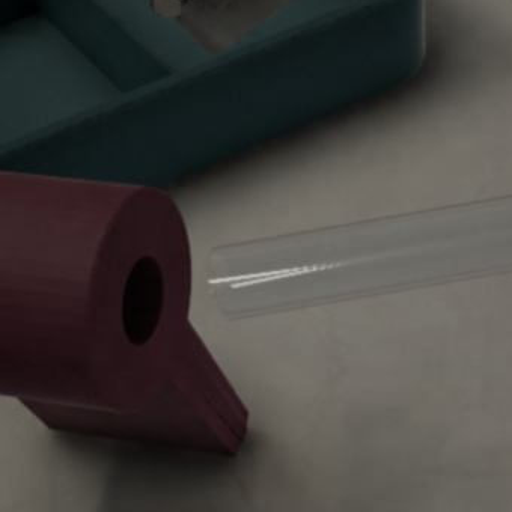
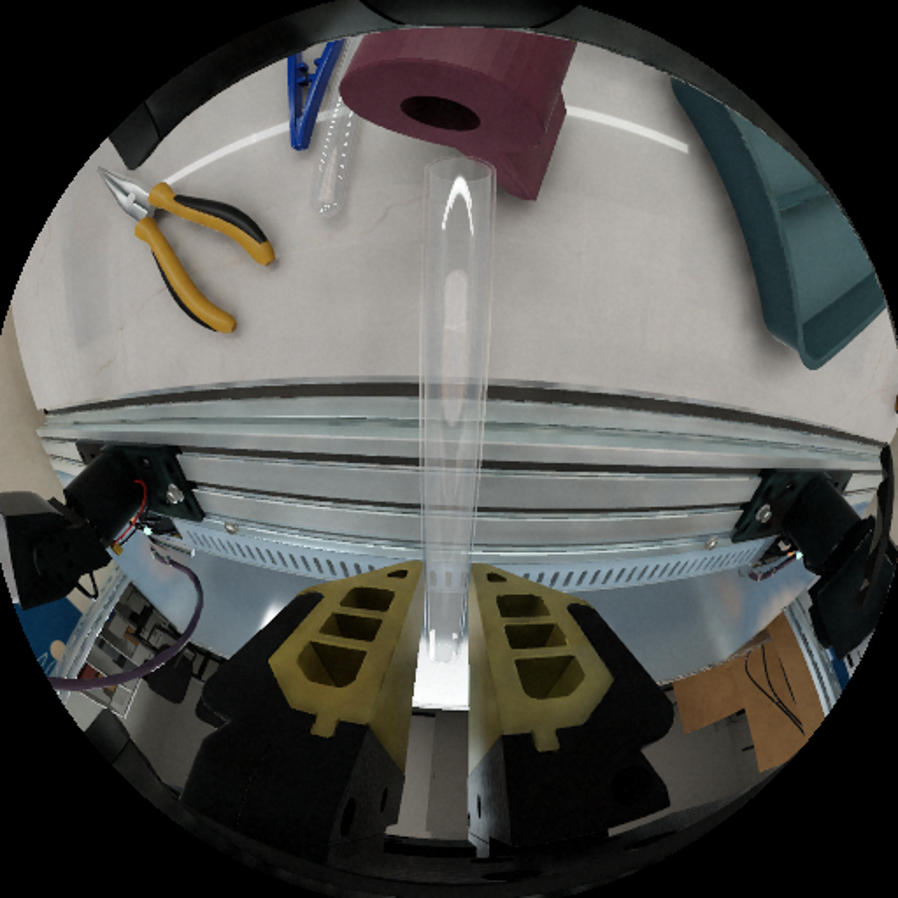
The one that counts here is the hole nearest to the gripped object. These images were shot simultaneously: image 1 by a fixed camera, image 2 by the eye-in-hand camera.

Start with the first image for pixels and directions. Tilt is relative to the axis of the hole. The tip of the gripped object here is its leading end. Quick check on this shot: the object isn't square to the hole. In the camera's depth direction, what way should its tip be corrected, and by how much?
Away from the camera, 6°
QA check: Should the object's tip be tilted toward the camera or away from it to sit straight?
The tip should be tilted 6° away from the camera.
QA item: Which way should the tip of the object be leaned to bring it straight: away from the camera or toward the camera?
The tip should be leaned 6° away from the camera.
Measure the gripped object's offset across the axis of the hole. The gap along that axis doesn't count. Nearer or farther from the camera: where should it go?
nearer
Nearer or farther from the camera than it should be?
farther
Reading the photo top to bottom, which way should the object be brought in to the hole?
Toward the bottom
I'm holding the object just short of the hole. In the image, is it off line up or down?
up
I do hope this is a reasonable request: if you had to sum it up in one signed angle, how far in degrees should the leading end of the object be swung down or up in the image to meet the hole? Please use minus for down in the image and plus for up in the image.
+16°
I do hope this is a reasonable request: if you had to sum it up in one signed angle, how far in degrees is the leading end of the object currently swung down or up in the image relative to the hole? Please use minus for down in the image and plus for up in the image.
-16°
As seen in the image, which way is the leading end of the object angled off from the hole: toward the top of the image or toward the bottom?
bottom
